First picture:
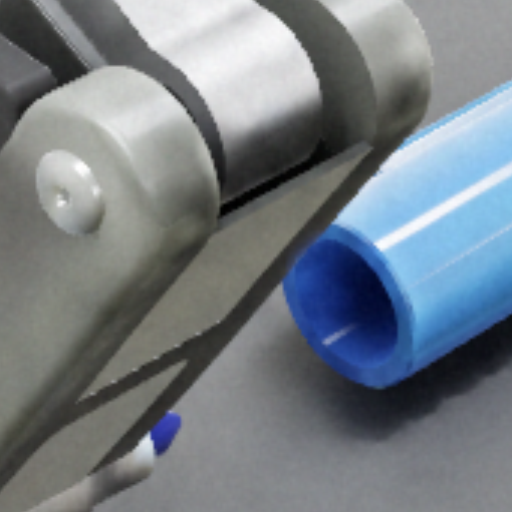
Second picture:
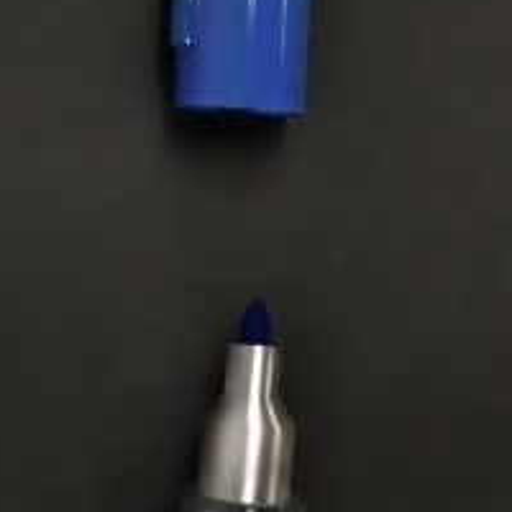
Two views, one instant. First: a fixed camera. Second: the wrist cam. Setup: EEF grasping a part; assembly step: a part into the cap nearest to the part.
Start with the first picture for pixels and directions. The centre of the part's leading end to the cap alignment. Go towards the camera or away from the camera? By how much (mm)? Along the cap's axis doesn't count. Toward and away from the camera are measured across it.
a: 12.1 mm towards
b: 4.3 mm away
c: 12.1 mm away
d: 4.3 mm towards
b
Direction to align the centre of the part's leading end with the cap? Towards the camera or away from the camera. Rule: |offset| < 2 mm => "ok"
Away
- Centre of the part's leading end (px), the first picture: [178, 419]
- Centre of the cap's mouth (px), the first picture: [345, 303]
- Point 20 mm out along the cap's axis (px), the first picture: [191, 395]
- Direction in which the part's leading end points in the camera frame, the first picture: [0.74, -0.33, 0.59]
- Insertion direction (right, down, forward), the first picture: [0.73, -0.42, 0.54]
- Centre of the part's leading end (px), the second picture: [257, 298]
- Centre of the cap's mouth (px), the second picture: [238, 111]
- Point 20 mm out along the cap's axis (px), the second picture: [230, 255]
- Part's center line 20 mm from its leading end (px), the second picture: [247, 440]
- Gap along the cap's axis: 25.5 mm
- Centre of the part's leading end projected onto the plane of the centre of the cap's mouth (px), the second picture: [269, 113]
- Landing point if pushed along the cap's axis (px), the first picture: [376, 300]
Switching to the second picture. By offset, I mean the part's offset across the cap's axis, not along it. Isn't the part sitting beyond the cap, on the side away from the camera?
No
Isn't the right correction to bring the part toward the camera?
No
